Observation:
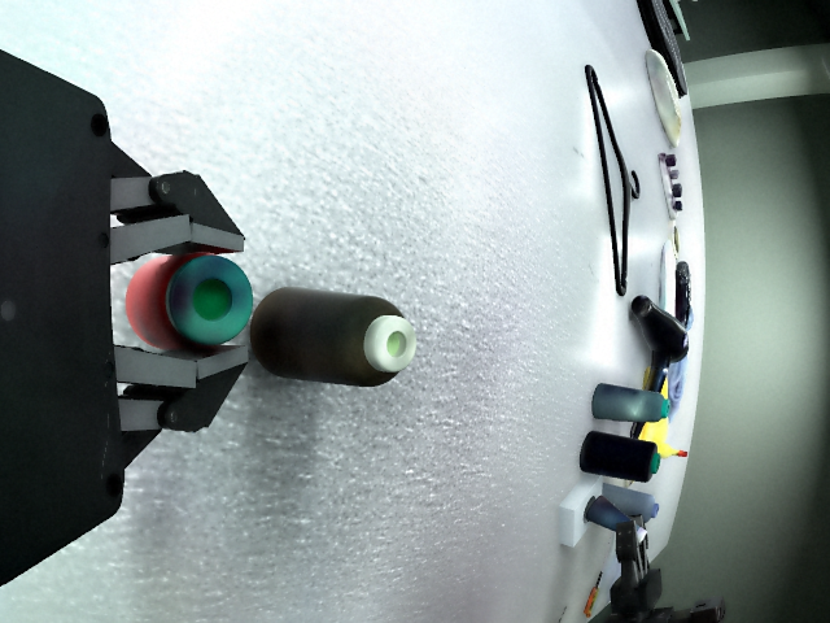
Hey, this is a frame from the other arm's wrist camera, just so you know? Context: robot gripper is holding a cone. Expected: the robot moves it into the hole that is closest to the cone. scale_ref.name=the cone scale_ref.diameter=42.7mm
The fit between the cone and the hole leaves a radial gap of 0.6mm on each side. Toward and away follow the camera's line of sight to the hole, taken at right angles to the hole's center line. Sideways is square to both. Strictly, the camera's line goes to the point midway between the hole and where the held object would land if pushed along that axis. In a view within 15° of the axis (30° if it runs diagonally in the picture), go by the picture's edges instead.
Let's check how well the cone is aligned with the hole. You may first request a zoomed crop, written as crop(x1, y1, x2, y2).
crop(540, 450, 670, 580)
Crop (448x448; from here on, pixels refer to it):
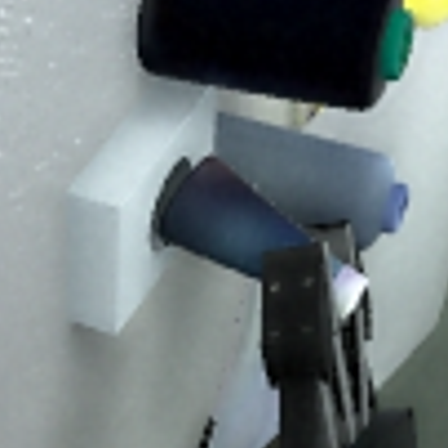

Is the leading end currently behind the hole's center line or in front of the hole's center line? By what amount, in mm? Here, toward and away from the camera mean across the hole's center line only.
Can't tell exactly from this view: probably between 21.0 mm in front and 5.0 mm behind. A closer look or another angle would help.

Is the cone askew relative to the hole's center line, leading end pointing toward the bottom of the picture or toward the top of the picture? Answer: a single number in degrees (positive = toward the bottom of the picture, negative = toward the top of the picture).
-16

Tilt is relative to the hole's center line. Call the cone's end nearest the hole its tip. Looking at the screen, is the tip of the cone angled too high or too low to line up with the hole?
Too high
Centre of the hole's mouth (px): (171, 205)
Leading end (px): (184, 194)
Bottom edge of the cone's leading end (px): (157, 236)
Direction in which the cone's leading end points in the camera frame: [-0.60, -0.29, 0.74]
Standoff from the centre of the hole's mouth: 7.1 mm
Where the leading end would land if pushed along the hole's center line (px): (170, 191)
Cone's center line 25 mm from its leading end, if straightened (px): (237, 208)
